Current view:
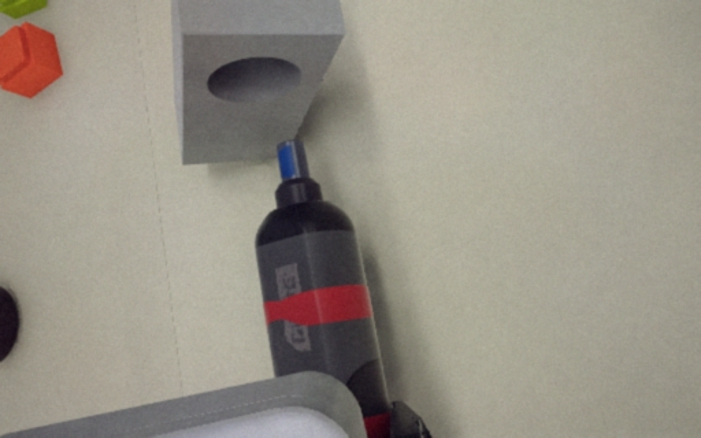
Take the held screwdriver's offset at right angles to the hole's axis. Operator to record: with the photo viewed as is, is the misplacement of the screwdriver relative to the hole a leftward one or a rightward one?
Rightward

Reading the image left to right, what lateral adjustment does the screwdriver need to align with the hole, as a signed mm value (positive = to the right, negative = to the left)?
-8.3 mm

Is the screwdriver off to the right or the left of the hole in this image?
The right

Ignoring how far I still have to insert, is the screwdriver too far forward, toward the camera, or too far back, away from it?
It's too far back.

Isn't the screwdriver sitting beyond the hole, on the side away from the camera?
Yes
